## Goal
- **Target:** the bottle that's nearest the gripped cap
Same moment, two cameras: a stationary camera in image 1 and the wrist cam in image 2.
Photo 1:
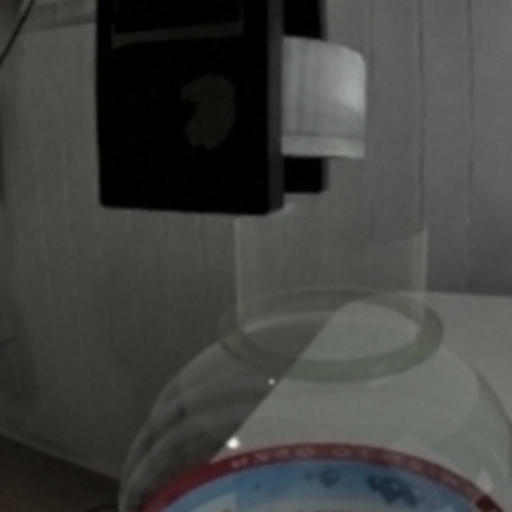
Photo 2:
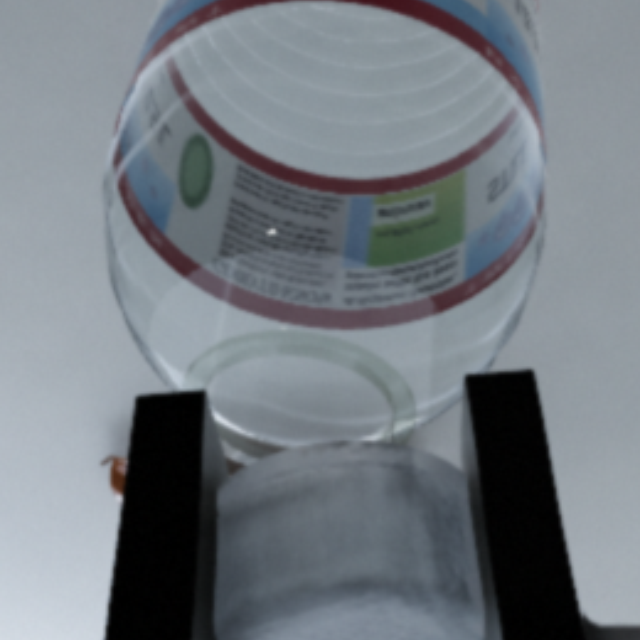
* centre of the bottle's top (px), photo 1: (330, 320)
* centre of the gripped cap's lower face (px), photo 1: (263, 155)
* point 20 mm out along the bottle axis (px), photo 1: (331, 170)
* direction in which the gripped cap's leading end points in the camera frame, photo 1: [-0.03, 1.00, -0.01]
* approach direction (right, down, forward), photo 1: [0.02, 0.99, 0.13]
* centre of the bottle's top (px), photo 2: (297, 415)
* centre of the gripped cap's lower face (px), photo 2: (341, 517)
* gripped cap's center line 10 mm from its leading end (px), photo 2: (348, 605)
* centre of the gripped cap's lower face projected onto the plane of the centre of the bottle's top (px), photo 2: (357, 362)
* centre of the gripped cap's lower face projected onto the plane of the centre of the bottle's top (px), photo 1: (266, 293)

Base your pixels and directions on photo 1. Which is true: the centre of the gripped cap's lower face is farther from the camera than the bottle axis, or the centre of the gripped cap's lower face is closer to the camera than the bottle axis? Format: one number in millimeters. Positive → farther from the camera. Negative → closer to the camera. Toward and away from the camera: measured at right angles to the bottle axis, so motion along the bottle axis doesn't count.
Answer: 10.4

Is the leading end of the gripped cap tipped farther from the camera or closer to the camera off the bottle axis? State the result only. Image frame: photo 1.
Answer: closer

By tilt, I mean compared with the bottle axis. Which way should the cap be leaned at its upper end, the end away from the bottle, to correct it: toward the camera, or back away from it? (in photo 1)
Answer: Toward the camera

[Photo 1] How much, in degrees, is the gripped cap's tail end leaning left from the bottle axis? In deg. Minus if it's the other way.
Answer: -2.4

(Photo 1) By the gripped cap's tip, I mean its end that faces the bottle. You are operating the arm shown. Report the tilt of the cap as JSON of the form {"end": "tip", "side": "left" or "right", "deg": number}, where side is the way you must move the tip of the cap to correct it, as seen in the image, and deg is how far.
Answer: {"end": "tip", "side": "right", "deg": 2.4}
